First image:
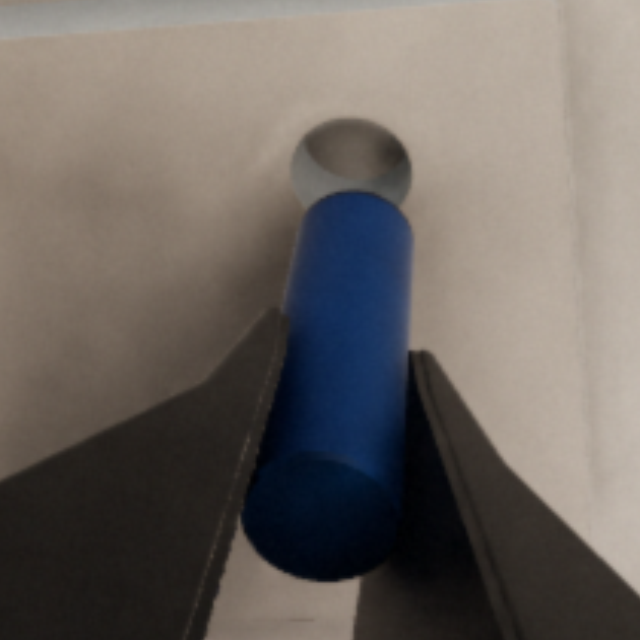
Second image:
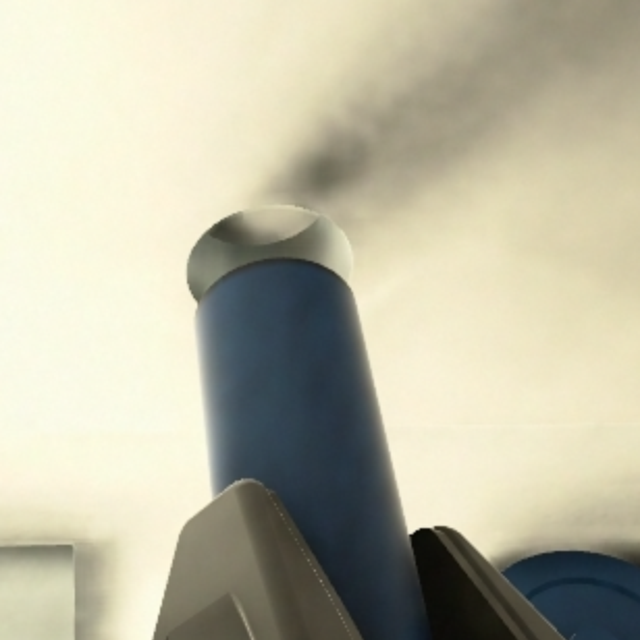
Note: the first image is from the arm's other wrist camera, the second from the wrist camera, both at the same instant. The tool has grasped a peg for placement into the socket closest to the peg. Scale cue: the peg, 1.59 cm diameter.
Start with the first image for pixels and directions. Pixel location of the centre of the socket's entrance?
[350, 173]

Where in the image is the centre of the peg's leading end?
[355, 240]

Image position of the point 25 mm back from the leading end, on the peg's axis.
[341, 357]

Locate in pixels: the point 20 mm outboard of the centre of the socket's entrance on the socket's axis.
[340, 249]

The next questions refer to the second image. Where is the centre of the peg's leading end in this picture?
[275, 316]

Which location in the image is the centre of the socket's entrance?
[269, 270]

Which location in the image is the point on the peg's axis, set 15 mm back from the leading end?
[293, 429]

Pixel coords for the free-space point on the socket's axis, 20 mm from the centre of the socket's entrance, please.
[291, 410]

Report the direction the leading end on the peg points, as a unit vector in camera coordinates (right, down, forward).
[-0.06, -0.66, 0.75]

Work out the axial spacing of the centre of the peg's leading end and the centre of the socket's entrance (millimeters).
11.3

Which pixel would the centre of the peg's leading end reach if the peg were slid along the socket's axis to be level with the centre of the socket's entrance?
[263, 240]

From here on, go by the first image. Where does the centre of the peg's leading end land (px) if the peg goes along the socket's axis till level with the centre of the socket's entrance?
[360, 198]

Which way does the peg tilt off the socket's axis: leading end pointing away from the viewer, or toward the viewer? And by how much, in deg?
1° toward

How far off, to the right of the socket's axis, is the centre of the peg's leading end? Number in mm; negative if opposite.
1.8

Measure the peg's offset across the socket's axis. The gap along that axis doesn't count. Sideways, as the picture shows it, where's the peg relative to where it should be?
Too far right

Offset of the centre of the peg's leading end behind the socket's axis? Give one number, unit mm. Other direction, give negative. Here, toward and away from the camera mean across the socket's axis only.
3.7

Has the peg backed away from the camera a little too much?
Yes
